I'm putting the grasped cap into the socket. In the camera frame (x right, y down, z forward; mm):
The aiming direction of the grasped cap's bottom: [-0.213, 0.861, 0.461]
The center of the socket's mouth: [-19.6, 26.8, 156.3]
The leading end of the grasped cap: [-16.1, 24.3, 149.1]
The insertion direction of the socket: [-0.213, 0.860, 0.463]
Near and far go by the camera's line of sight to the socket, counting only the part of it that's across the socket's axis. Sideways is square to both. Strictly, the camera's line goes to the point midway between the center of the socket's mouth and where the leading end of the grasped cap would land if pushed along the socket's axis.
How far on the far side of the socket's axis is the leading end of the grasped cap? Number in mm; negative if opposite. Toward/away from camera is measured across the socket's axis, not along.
-5.2

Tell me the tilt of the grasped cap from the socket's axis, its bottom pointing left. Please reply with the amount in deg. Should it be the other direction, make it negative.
0.0

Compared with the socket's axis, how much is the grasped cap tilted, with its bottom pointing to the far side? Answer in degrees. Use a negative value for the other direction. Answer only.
-0.1

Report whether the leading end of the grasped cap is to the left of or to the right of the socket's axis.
right
